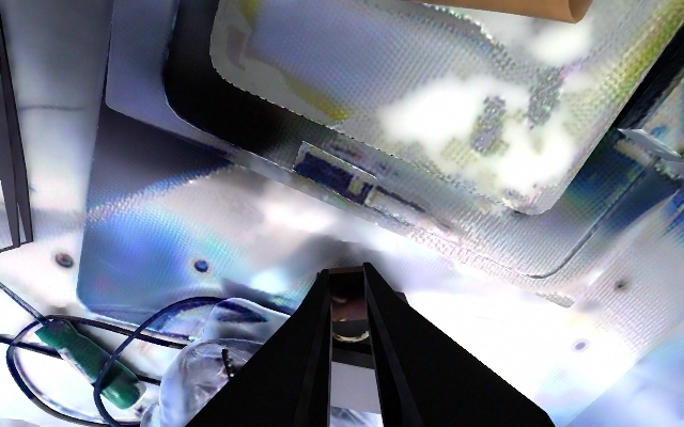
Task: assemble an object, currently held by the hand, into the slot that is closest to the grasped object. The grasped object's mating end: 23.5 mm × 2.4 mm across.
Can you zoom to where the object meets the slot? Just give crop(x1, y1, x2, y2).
crop(310, 220, 460, 370)
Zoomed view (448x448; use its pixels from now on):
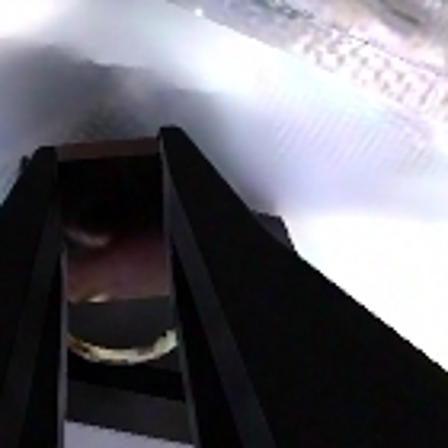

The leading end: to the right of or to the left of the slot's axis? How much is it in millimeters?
Right, 0.1 mm

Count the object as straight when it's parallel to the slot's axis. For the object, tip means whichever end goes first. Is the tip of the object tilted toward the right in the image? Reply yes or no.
yes

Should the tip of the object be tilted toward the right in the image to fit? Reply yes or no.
no

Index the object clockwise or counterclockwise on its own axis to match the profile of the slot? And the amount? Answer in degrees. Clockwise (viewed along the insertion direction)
Clockwise, 1°

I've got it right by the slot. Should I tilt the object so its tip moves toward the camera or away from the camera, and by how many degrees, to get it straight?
Tip toward the camera, 15°

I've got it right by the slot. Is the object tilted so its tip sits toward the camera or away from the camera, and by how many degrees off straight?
Tip away from the camera, 15°

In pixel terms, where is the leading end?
(125,362)

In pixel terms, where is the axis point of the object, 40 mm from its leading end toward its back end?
(110,184)

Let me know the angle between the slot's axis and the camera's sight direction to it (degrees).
46°

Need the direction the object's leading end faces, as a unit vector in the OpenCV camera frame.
[0.07, 0.88, 0.47]

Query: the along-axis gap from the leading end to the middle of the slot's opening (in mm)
3.0 mm

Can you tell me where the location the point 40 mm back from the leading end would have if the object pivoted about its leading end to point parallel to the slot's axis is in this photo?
(203,168)

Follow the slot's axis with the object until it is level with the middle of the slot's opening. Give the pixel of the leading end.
(119,374)
